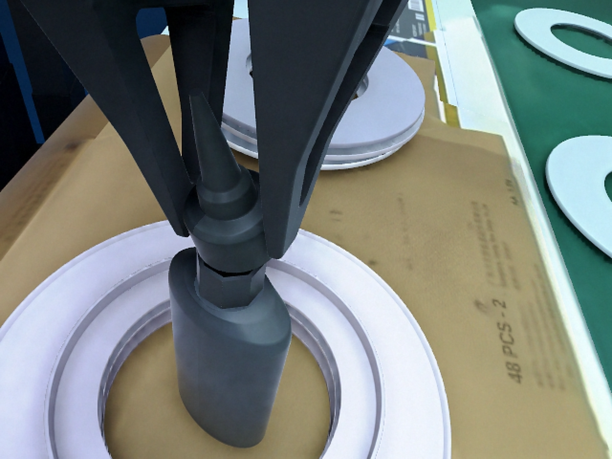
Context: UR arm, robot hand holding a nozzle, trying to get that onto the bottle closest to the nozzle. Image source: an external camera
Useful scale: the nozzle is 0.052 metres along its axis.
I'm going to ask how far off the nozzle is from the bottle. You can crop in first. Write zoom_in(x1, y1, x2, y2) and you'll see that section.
zoom_in(50, 20, 410, 380)
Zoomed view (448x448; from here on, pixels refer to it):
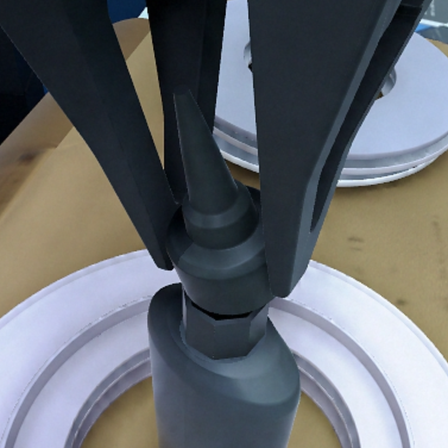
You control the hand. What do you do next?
Swing the nozzle's top 12.8 degrees right and 8.7 degrees away from the camera, pivoting on its bottom. Shift the nozzle 0.19 cm left and 0.40 cm toward the camera. Then guide it straight on.
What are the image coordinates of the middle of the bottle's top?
(226, 291)
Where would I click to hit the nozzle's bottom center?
(236, 267)
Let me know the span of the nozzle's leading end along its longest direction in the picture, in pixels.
112 px
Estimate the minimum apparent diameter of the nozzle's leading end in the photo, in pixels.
89 px
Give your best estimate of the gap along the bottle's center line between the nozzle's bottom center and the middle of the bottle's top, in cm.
0.42 cm
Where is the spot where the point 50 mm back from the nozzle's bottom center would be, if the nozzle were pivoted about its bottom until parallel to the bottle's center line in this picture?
(253, 75)
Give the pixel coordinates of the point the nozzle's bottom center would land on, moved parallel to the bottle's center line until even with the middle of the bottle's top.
(235, 279)
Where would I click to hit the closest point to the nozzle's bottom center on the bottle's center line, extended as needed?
(227, 279)
